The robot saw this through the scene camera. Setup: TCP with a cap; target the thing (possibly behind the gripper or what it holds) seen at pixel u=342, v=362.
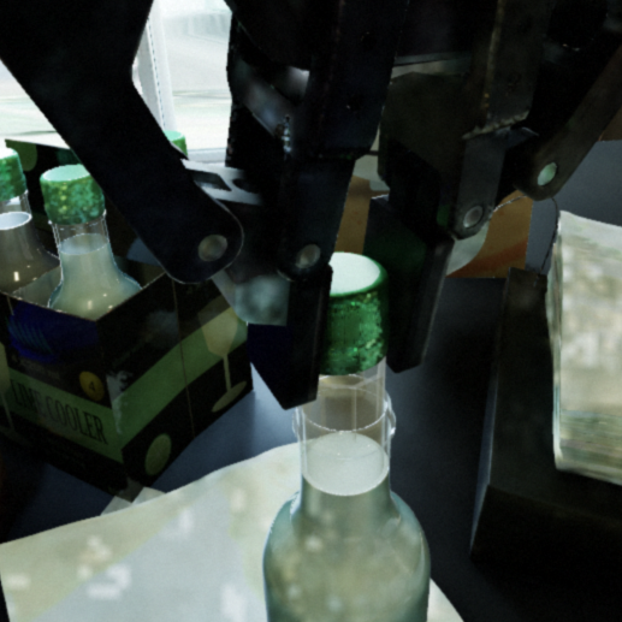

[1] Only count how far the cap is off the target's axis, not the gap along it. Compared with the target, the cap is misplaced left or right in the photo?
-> Left
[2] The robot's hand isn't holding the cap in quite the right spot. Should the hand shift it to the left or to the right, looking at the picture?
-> It should shift it to the right.
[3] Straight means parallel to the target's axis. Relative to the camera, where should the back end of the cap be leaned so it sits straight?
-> Toward the camera
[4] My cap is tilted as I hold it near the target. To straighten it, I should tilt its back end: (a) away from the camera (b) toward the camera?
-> b
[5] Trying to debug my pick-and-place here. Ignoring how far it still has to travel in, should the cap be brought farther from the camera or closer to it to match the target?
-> Closer
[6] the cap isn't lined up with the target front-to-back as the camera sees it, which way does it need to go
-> forward, toward the camera
